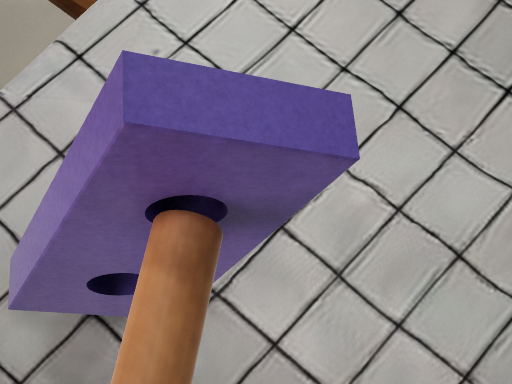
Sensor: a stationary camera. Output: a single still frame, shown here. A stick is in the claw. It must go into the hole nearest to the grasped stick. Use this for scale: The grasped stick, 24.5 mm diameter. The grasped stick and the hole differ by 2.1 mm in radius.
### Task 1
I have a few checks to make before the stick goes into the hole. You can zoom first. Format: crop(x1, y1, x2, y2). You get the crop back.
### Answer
crop(80, 134, 330, 384)
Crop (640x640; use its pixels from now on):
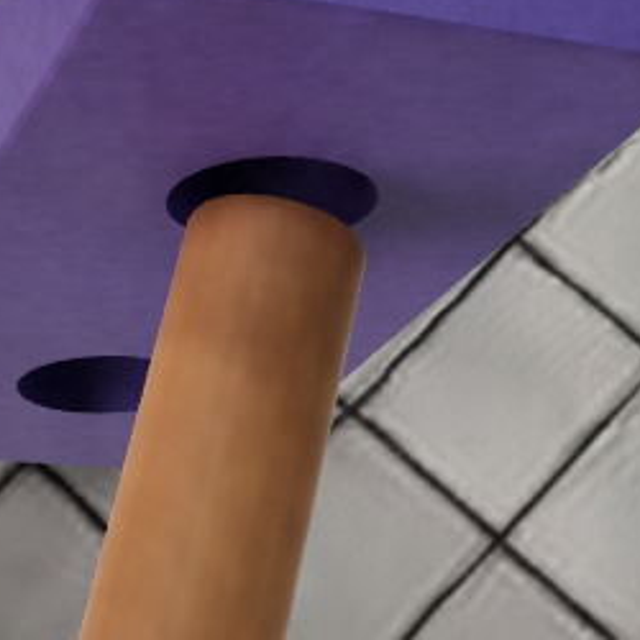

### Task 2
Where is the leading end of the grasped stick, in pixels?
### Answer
[278, 235]

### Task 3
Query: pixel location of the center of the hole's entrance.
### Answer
[272, 201]

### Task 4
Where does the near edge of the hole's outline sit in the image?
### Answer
[270, 156]

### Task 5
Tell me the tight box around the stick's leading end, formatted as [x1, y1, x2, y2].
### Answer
[189, 190, 367, 278]

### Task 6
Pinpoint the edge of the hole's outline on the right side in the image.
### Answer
[378, 196]

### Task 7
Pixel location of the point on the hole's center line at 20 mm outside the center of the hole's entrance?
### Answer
[278, 340]

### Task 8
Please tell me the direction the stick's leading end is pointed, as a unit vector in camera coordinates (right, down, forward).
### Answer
[0.17, -0.85, 0.49]

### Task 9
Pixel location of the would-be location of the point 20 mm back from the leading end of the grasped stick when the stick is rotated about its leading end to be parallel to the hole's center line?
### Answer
[284, 376]

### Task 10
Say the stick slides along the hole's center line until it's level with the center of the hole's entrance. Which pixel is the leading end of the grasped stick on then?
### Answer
[277, 200]

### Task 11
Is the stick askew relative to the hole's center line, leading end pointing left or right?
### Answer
right

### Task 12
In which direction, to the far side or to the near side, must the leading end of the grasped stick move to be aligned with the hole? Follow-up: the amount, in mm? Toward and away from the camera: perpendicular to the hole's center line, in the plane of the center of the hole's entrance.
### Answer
far side, 0.2 mm

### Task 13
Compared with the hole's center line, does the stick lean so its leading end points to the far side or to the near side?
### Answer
far side

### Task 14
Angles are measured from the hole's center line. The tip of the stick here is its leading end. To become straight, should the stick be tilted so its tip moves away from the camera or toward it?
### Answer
It should be tilted so its tip moves toward the camera.
